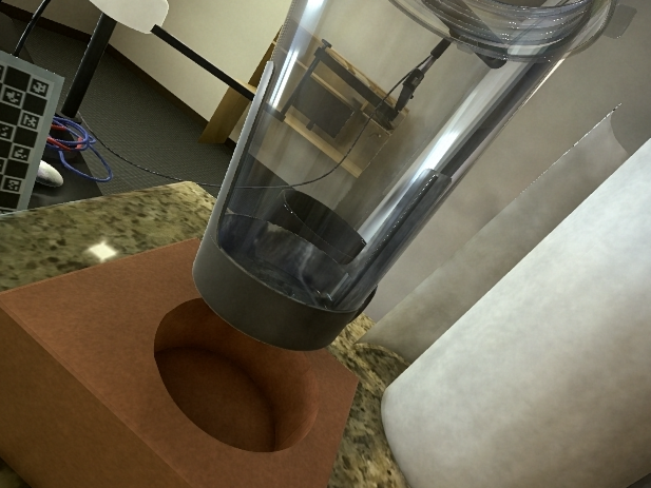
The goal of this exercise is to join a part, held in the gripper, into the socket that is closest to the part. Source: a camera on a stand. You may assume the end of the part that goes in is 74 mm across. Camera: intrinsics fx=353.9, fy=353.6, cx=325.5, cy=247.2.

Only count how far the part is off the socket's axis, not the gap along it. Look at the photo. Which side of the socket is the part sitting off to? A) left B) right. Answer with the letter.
A
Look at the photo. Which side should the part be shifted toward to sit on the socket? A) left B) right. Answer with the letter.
B
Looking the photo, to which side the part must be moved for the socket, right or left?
Right
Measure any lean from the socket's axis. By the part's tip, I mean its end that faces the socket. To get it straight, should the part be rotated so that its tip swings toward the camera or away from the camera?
Away from the camera
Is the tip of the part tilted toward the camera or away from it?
toward
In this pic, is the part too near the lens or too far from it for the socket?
Too far
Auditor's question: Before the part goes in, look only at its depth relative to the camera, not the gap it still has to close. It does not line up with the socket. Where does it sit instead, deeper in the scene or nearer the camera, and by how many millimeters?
Deeper in the scene, 7.7 mm
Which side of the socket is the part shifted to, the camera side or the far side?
The far side, 7.7 mm.
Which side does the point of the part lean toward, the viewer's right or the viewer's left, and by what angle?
The viewer's right, 8°
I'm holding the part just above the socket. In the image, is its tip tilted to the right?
Yes
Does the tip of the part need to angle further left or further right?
Further left
